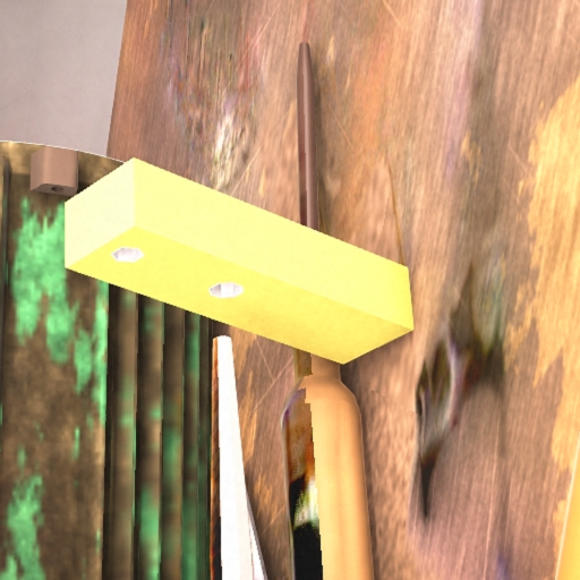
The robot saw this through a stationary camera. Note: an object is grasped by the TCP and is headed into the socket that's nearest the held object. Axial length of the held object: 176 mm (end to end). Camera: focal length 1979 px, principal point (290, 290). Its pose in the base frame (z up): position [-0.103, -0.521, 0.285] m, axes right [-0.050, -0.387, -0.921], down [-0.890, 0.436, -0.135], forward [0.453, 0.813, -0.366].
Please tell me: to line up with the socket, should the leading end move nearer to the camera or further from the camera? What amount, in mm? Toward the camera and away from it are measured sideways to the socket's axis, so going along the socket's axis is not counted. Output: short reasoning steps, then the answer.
Leading end at (222, 340), socket at (226, 290)
Gap along the axis ≈ 18.2 mm
Pushed straight in, it lands at (220, 287)
Its miss has a component of 3.4 px nearer to the camera
Scale that way ≈ 1.47 px/mm
Offset = 3.4 / 1.47 = 2.3 mm
Answer: further, 2.3 mm

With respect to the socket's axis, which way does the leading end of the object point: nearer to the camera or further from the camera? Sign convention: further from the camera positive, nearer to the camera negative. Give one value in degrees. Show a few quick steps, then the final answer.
Leading end at (222, 340)
50 mm back along its center line: (228, 493)
If it were straight, that would be at (228, 492)
The difference has a component of 0.4 px further from the camera
At about 1.23 px/mm, that's 0.4 / 1.23 = 0.3 mm
Its back end leans asin(0.3 / 50) = 0° that way
Answer: 0

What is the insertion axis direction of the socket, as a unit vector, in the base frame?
[1.00, 0.00, 0.00]

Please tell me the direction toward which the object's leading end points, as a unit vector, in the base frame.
[1.00, -0.01, 0.01]

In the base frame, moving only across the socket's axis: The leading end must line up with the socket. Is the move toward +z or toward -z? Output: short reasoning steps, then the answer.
Move to the right ≈ 1.8 mm, along [0.00, -0.38, -0.93]
Move further from the camera ≈ 2.3 mm, along [0.00, 0.93, -0.38]
z: 1.8 × -0.93 + 2.3 × -0.38 = -2.5 mm
Answer: -z

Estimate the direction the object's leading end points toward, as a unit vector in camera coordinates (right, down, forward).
[-0.05, -0.89, 0.45]
